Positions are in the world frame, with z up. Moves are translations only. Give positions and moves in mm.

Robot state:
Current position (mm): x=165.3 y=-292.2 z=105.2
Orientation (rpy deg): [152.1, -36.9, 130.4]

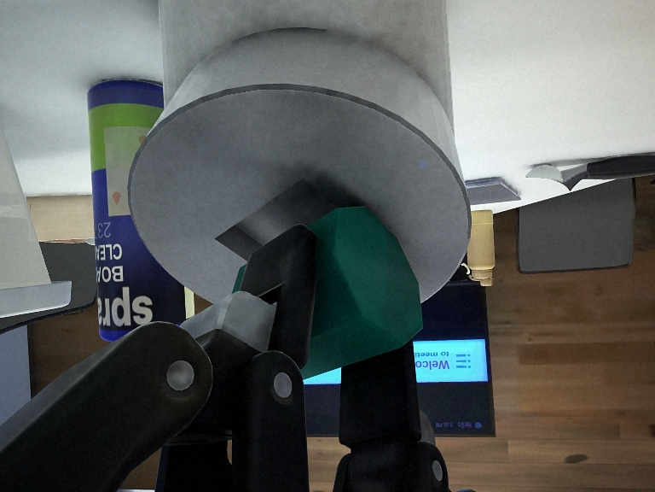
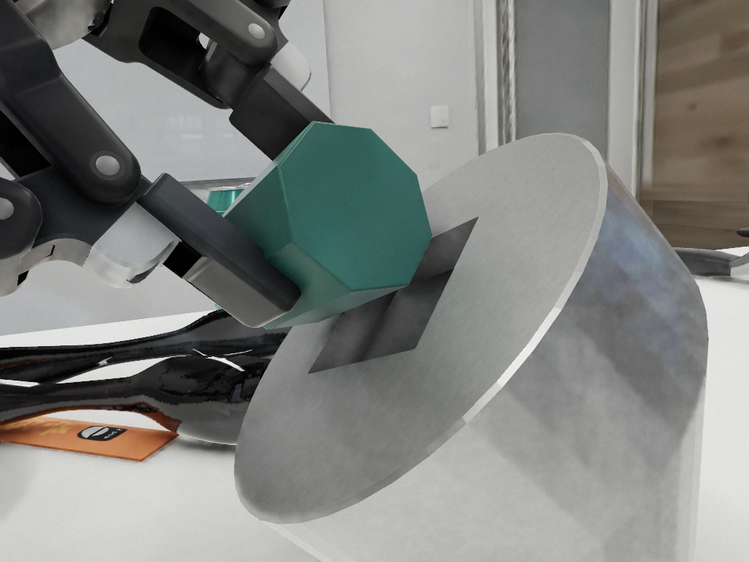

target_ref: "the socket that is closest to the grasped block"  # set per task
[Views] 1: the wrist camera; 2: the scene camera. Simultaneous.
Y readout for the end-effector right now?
-292.2

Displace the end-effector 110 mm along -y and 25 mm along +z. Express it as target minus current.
x=0.0 y=-110.0 z=25.0
